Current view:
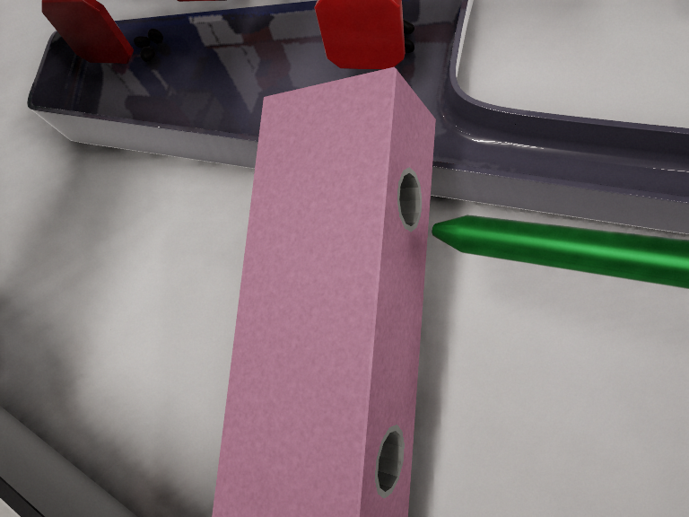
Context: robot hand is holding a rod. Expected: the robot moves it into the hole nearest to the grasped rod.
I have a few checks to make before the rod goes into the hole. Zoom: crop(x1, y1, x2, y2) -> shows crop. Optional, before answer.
crop(370, 150, 600, 380)
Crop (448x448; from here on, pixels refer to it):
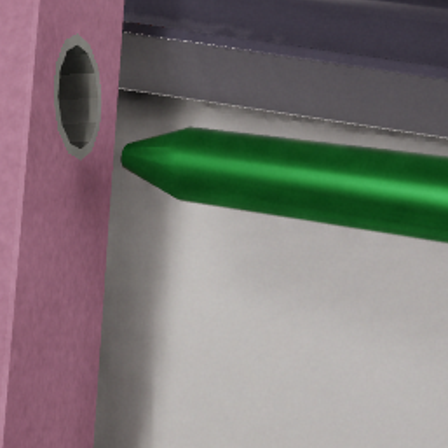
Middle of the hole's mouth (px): (79, 97)
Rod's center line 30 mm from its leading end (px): (379, 190)
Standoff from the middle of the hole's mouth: 6.7 mm
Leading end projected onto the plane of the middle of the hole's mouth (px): (75, 156)
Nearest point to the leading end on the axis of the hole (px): (127, 94)
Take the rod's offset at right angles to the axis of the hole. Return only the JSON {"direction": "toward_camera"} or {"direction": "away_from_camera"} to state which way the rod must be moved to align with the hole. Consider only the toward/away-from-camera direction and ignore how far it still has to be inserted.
{"direction": "away_from_camera"}
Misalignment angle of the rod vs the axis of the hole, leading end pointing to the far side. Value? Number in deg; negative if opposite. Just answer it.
2
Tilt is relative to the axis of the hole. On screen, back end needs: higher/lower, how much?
Higher, 9°
